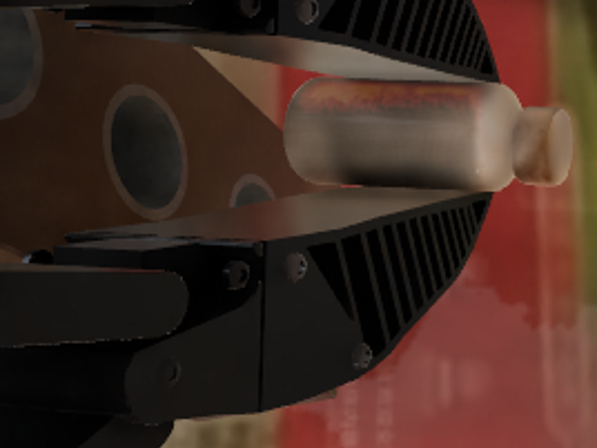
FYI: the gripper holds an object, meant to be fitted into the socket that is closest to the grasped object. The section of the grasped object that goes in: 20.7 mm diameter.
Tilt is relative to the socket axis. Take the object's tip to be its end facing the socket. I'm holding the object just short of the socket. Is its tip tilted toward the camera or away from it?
Away from the camera.
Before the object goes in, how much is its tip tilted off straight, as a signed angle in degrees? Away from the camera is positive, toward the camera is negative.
+11.8°
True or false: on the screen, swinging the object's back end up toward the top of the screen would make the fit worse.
False
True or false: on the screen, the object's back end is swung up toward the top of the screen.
False
